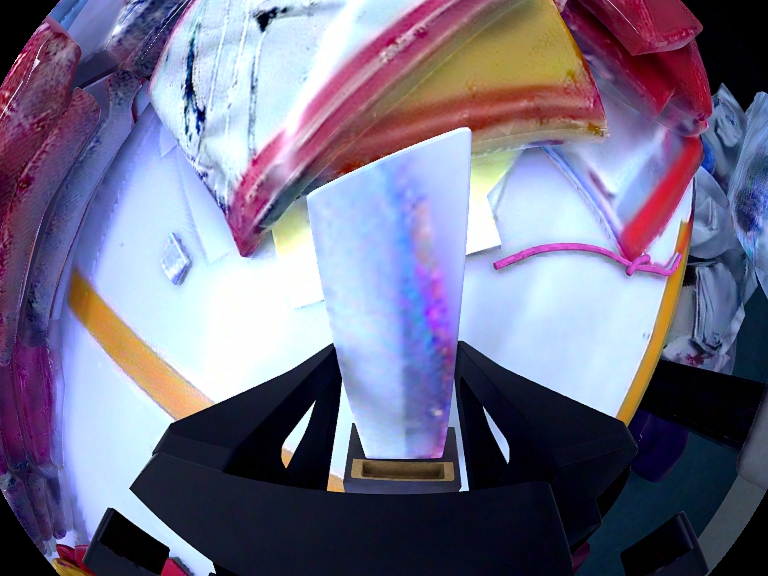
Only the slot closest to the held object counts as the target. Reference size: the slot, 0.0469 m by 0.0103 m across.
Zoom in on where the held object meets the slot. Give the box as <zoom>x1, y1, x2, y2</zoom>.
<zoom>210, 166, 620, 576</zoom>
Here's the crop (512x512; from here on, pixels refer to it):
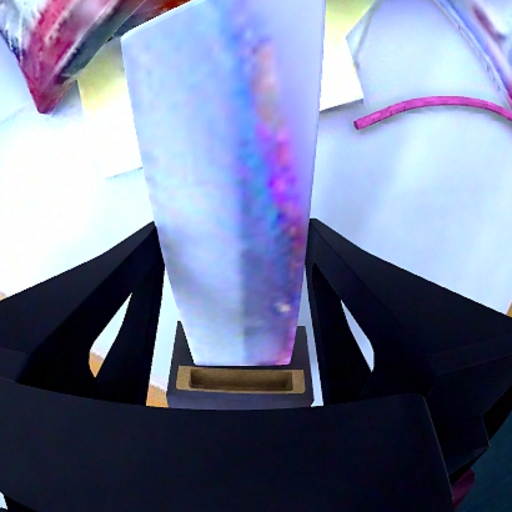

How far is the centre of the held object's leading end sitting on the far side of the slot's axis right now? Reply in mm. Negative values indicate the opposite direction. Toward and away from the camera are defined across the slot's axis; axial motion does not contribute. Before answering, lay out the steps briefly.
Leading end at (242, 360), slot at (241, 381)
Gap along the axis ≈ 8.3 mm
Pushed straight in, it lands at (240, 368)
Its miss has a component of 12.3 px to the far side
Scale that way ≈ 1.85 px/mm
Offset = 12.3 / 1.85 = 6.6 mm
Final answer: 6.6

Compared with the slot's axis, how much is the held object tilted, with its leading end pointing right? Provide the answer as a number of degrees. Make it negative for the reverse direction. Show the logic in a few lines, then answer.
Leading end at (242, 360)
50 mm back along its center line: (242, 291)
If it were straight, that would be at (253, 292)
The difference has a component of 10.9 px left
At about 2.85 px/mm, that's 10.9 / 2.85 = 3.8 mm
Its rear end leans asin(3.8 / 50) = 4° that way, so its leading end points right
Final answer: 4

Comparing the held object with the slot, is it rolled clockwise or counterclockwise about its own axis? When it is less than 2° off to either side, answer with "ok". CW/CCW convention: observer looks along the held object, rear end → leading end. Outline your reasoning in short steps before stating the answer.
Across its leading end, its midline runs from (194, 359) to (289, 359)
Matched to the slot, that would run from (194, 359) to (289, 359)
So it's rolled about 0°
Final answer: ok
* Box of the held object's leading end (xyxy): [194, 353, 290, 365]
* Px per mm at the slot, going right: 2.2
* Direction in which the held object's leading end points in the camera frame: [0.05, 0.88, 0.48]
